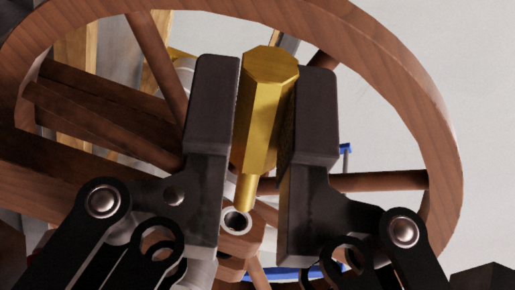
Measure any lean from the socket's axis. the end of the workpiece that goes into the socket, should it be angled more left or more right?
left
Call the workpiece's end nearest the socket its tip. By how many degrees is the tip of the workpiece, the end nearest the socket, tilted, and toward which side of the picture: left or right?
6° to the right
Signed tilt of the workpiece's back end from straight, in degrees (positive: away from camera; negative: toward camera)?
-6°
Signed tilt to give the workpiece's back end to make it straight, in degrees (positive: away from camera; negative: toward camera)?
+6°
